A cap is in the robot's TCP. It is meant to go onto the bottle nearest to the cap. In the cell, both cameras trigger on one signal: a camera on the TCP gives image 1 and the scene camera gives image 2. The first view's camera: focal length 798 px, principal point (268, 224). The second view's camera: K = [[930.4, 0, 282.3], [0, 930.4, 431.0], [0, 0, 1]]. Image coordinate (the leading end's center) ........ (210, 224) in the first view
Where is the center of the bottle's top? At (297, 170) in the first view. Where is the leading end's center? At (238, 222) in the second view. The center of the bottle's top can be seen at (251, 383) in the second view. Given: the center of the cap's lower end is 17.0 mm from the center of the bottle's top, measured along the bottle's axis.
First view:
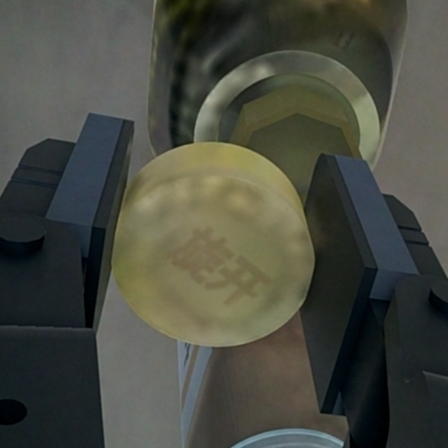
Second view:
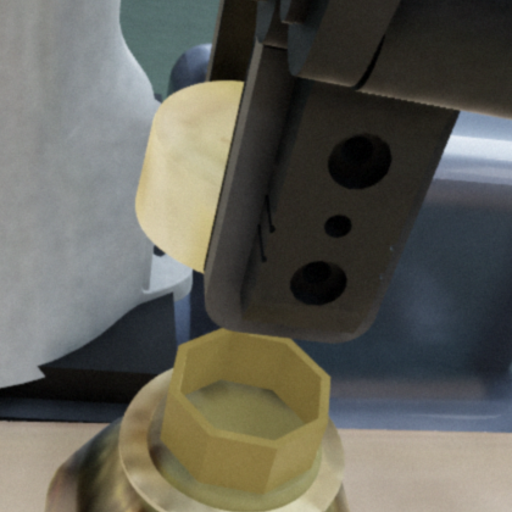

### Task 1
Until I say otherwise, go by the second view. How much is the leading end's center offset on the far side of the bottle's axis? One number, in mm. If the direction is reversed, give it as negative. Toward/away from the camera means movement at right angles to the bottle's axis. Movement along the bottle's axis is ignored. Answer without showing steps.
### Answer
13.8
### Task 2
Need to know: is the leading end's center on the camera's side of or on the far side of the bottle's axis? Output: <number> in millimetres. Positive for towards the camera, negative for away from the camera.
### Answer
-13.8
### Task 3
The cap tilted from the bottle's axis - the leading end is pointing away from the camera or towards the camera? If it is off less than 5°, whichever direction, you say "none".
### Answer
none
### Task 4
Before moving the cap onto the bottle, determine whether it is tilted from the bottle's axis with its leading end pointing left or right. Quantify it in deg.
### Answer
left, 1°
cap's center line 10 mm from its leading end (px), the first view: (210, 255)
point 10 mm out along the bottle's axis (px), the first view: (302, 196)
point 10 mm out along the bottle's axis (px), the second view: (264, 333)
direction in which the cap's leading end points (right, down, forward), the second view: [-0.23, 0.67, 0.70]
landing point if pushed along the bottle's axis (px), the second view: (219, 312)
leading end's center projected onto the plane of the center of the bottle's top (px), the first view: (210, 177)
